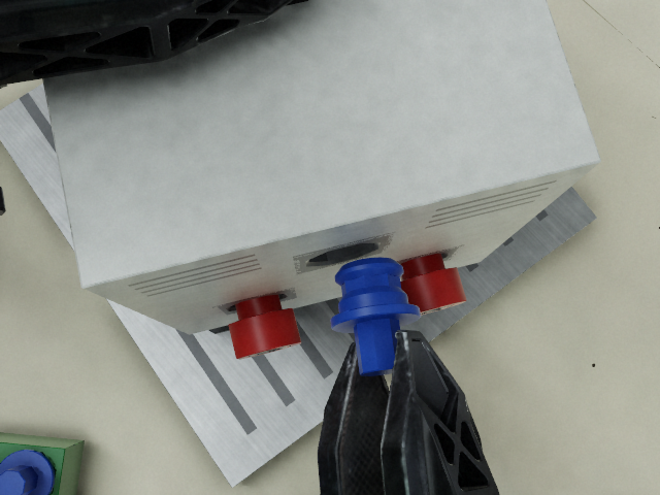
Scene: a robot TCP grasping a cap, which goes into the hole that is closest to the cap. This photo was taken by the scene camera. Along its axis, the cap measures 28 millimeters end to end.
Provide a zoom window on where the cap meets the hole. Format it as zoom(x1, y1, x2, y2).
zoom(250, 190, 490, 430)
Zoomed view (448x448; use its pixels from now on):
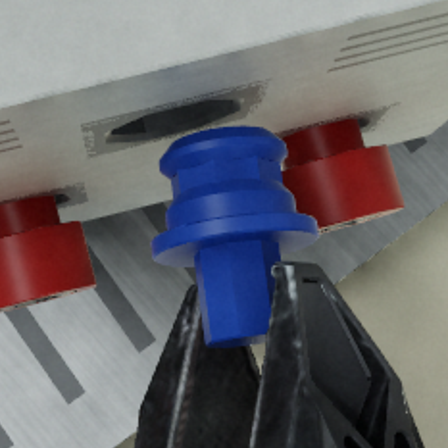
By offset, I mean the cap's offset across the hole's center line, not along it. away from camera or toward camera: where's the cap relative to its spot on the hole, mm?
toward camera, 7.7 mm
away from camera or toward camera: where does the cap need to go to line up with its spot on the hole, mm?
away from camera, 7.7 mm
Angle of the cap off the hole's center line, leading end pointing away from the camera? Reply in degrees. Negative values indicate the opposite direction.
6.2
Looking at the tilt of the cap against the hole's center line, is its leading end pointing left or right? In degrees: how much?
right, 6.9°
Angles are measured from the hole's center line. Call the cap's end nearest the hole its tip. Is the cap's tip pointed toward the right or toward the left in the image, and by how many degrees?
Toward the right, 6.9°
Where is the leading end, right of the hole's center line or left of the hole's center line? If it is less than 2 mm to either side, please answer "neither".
right
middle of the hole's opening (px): (172, 119)
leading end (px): (220, 141)
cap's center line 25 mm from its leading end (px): (245, 318)
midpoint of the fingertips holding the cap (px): (249, 269)
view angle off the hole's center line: 79.8°
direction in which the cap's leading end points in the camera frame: [-0.12, -0.95, 0.29]
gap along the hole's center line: 6.1 mm
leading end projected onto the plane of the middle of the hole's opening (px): (209, 100)
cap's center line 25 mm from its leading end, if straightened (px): (267, 316)
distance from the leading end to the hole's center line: 9.7 mm
